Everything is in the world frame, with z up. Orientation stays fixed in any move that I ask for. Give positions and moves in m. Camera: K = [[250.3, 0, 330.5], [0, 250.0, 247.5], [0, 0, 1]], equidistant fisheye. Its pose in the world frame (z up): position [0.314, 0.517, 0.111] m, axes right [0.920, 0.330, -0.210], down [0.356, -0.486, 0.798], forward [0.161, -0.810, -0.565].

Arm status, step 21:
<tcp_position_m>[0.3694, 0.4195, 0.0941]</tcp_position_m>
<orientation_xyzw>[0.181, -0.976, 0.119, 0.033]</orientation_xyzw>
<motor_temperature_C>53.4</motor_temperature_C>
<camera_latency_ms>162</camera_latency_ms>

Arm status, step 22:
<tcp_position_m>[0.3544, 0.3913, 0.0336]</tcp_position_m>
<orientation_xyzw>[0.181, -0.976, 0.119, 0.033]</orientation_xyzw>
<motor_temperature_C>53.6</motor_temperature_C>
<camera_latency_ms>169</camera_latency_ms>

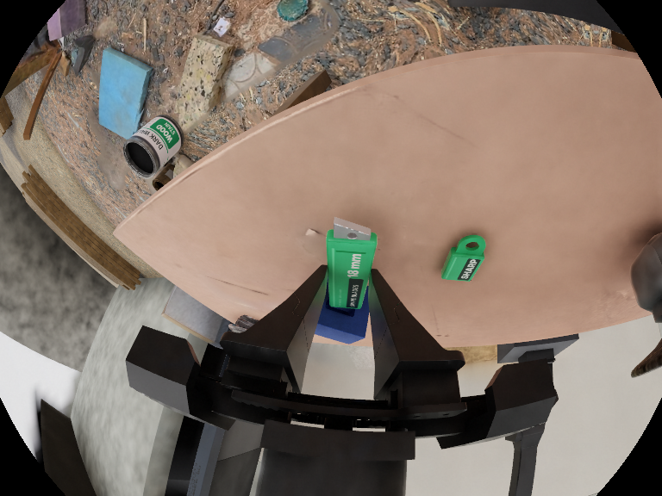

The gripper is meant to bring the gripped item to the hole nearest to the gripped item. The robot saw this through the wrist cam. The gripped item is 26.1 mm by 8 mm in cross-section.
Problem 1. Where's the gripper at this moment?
[0.3544, 0.3913, 0.0336]
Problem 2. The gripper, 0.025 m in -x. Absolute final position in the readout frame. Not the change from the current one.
[0.3294, 0.3913, 0.0336]
